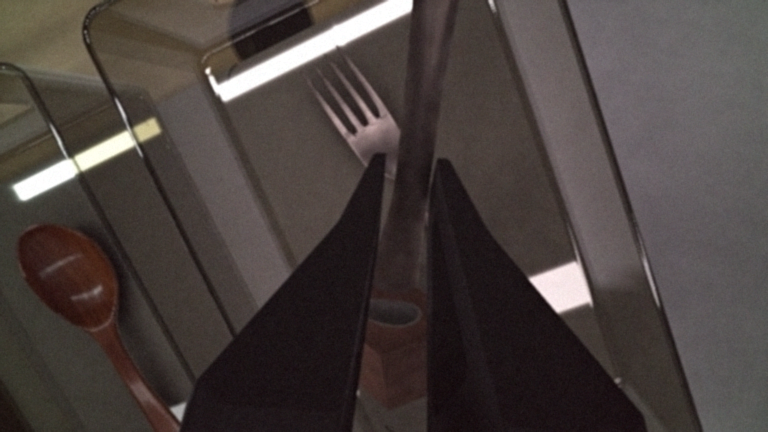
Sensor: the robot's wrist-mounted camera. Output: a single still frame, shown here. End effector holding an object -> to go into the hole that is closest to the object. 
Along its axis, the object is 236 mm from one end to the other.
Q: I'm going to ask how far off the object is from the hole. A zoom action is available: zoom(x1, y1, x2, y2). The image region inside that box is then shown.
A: zoom(280, 150, 470, 340)
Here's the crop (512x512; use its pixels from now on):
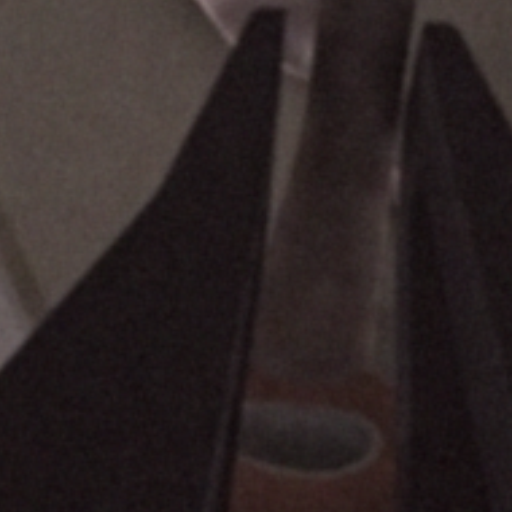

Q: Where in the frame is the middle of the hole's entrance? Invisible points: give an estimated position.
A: [295, 438]

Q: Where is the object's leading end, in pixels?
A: [300, 379]

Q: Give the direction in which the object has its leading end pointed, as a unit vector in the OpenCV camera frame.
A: [-0.05, 0.65, 0.76]

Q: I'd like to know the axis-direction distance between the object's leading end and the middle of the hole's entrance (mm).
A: 5.3 mm

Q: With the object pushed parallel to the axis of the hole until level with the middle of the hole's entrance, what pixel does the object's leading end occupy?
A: [302, 400]

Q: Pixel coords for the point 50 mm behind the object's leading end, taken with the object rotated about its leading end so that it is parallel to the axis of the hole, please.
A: [276, 117]

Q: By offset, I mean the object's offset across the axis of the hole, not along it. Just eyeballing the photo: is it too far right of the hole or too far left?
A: It's too far right.

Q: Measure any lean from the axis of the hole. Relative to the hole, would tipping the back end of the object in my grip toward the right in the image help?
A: No

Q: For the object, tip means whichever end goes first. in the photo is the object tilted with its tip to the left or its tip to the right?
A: left

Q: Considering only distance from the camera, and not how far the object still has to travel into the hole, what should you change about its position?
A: Move it closer to the camera

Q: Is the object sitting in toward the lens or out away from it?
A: out

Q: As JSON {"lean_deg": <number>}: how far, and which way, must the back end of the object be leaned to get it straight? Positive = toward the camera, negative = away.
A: {"lean_deg": -5}
